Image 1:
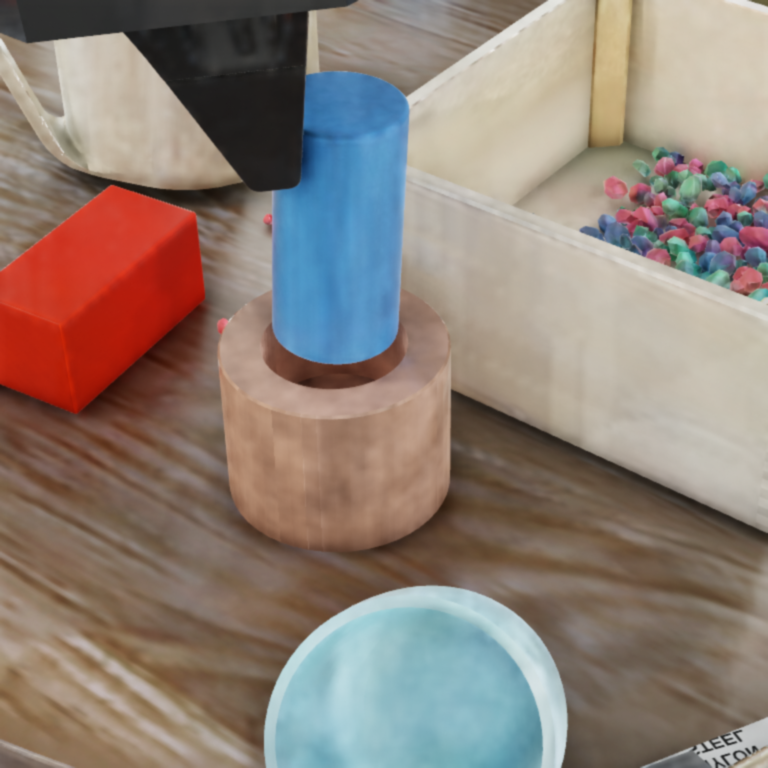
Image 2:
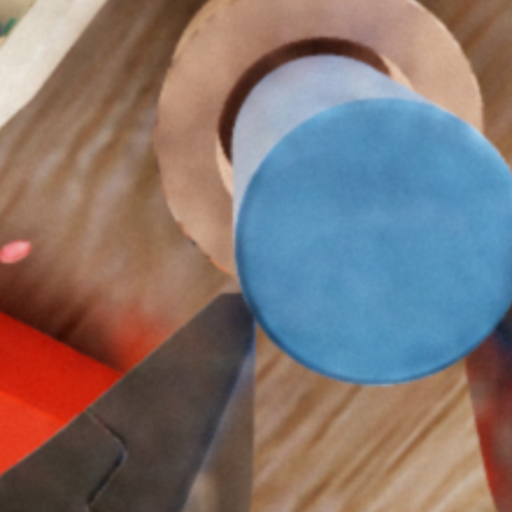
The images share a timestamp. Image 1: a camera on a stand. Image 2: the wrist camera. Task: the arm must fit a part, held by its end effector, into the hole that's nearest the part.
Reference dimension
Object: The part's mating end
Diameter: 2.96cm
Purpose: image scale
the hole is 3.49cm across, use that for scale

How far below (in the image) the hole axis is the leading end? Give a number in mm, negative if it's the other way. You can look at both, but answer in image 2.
-0.4

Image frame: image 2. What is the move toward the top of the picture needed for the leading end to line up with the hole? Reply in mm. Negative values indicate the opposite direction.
-0.4

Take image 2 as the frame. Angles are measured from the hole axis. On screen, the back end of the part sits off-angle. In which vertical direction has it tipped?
Up

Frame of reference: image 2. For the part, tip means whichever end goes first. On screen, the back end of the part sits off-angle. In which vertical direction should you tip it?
Down
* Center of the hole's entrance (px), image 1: (334, 343)
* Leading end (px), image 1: (335, 327)
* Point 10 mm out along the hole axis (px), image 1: (332, 308)
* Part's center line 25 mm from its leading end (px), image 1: (338, 238)
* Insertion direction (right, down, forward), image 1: [0.02, 0.78, 0.62]
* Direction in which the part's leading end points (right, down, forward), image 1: [-0.04, 0.79, 0.61]
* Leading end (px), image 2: (324, 147)
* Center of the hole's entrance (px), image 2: (322, 143)
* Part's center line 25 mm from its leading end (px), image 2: (342, 177)
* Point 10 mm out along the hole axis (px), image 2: (329, 157)
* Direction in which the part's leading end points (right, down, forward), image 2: [-0.08, -0.20, 0.98]
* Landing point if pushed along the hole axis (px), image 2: (321, 141)
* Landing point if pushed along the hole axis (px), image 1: (335, 342)

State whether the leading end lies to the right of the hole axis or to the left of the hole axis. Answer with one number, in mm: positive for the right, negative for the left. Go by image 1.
0.4

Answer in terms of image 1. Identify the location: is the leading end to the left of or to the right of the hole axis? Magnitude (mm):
0.4 mm right
